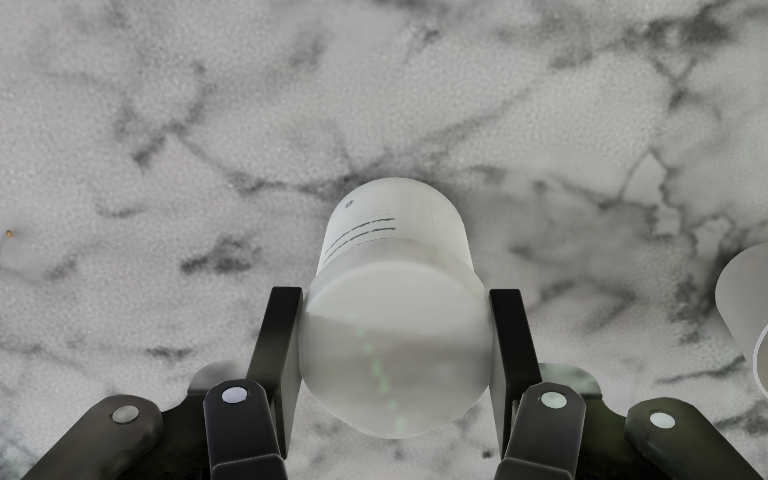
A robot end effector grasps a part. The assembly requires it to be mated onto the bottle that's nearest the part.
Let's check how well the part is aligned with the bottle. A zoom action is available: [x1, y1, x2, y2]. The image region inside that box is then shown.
[170, 70, 580, 480]
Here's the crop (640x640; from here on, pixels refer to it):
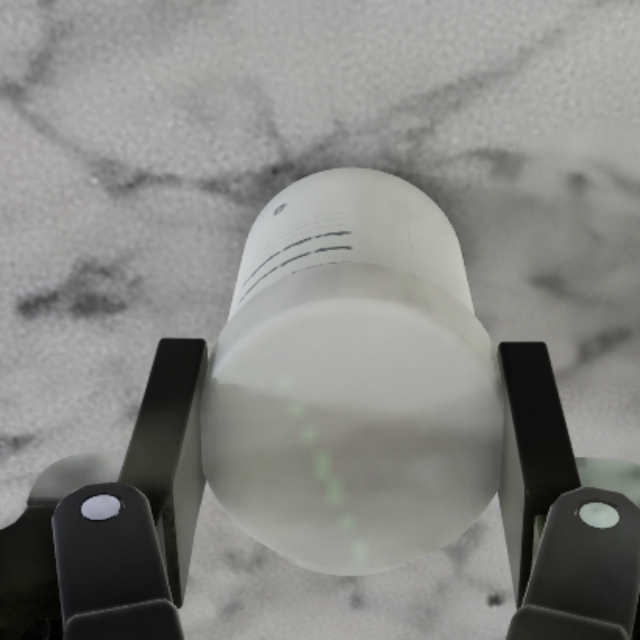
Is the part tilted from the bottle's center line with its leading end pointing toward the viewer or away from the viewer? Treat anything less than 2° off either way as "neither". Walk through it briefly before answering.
If it were straight, the part would be seen about 28° from end-on
It's seen about 29° from end-on
Its back end leans 29 - 28 = 1° away from the viewer, so its leading end points toward the viewer
Final answer: neither
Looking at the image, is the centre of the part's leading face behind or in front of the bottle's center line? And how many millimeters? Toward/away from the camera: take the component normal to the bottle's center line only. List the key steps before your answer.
Leading end at (354, 397), bottle at (349, 475)
Gap along the axis ≈ 8.3 mm
Pushed straight on, it lands at (354, 373)
Its miss has a component of 102.3 px toward the viewer
Scale that way ≈ 5.29 px/mm
Offset = 102.3 / 5.29 = 19.3 mm
Final answer: In front, 19.3 mm
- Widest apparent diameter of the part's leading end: 299 px
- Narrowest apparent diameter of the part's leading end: 260 px
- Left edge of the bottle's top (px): (229, 472)
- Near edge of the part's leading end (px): (357, 259)
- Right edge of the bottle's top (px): (469, 478)
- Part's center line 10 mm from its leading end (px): (353, 430)
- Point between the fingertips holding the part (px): (354, 387)
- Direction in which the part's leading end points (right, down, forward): [0.03, -0.39, 0.92]
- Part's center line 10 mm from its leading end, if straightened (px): (353, 428)
